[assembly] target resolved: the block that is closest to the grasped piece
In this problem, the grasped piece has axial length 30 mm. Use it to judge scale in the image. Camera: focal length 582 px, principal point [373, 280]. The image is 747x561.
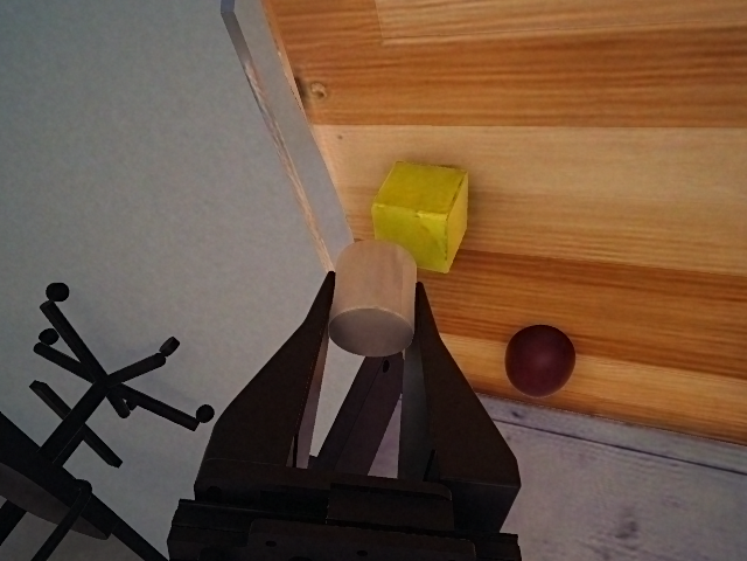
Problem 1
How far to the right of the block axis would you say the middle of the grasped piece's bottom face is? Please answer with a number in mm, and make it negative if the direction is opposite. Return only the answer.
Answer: -7
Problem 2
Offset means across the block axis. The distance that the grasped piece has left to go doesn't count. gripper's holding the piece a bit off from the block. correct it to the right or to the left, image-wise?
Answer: to the right
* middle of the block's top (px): [409, 241]
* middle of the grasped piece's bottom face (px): [376, 265]
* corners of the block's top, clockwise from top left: [368, 206], [445, 218], [447, 274], [377, 261]
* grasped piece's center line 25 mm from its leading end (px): [371, 322]
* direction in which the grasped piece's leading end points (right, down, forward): [0.07, -0.76, 0.64]
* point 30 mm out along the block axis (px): [380, 298]
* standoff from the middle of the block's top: 16 mm
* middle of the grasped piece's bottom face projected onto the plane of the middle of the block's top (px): [392, 236]
